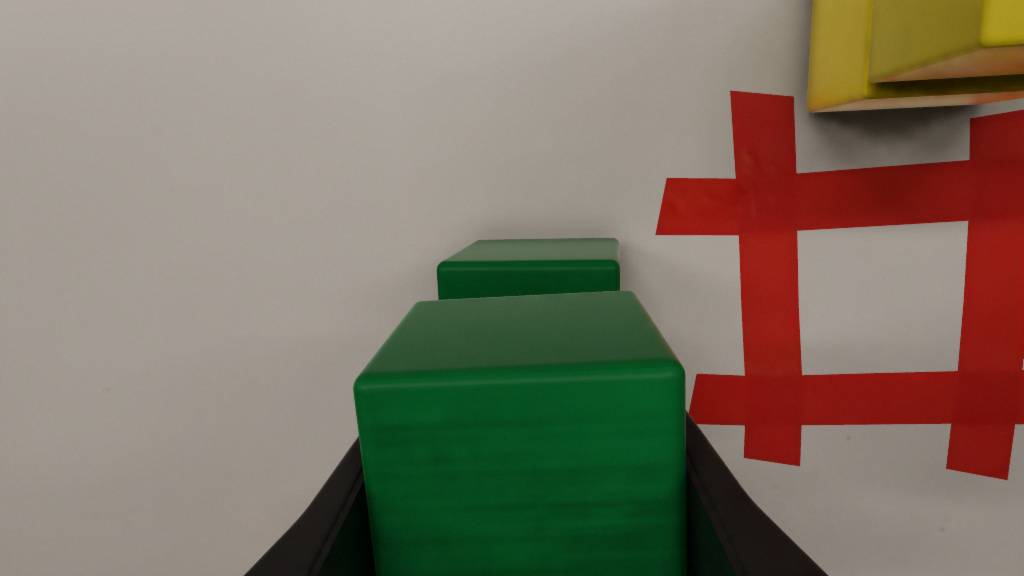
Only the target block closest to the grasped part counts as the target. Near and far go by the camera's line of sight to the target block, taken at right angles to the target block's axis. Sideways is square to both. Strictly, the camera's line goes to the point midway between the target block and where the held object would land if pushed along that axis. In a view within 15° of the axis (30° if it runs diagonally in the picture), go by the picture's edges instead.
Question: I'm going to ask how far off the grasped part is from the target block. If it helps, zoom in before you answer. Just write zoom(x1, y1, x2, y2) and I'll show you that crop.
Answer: zoom(280, 86, 770, 576)
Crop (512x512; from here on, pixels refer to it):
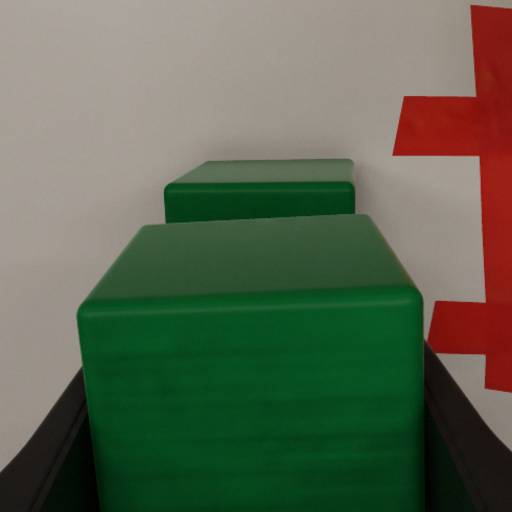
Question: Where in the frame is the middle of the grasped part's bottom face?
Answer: [260, 325]
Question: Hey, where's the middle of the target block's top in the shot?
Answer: [258, 278]
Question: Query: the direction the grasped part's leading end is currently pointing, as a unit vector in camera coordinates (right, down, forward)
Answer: [0.04, -0.21, 0.98]
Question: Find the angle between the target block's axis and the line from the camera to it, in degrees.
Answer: 20
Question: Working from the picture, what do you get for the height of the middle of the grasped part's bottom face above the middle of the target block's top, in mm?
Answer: 26.0
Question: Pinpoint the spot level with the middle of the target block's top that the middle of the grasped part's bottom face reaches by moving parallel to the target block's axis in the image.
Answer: [275, 288]
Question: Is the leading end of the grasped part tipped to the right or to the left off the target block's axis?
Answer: Left
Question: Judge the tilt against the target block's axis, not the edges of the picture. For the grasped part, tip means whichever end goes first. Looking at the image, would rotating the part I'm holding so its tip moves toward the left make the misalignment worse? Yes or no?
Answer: Yes
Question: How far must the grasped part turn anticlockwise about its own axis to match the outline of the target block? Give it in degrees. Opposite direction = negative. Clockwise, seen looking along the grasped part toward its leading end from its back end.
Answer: -1
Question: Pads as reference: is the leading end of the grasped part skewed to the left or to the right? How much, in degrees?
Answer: 0 degrees
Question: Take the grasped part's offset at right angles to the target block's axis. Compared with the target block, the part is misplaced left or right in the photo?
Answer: Right
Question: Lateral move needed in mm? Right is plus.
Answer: -5.2 mm
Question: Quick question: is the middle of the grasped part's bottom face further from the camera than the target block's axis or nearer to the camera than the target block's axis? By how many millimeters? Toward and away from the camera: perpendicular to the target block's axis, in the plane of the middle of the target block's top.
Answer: 0.5 mm further
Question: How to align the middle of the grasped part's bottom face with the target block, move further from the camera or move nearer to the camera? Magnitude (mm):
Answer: 0.5 mm nearer
